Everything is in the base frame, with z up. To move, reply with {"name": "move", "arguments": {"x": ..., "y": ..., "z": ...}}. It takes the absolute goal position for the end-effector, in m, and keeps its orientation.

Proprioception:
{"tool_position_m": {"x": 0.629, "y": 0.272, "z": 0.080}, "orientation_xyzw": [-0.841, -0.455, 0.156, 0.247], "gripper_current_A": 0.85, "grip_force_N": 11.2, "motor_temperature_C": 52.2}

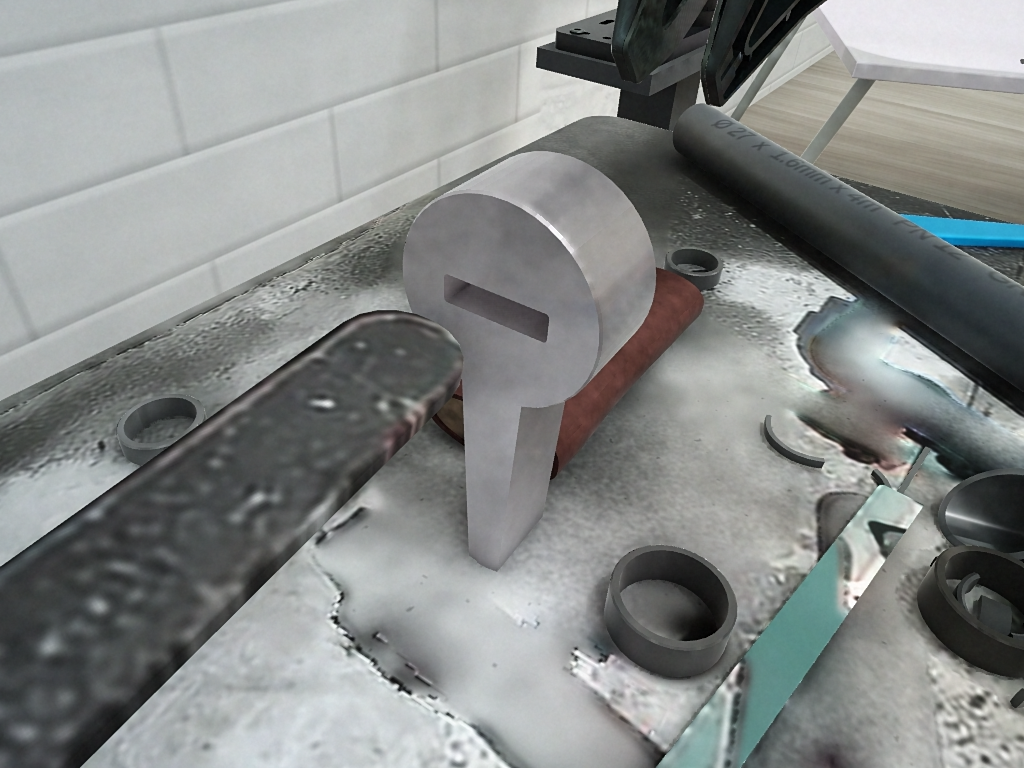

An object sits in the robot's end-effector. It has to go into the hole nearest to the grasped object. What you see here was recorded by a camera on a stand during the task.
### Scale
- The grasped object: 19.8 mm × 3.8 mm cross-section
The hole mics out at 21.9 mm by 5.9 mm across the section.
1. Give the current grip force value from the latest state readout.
11.2 N
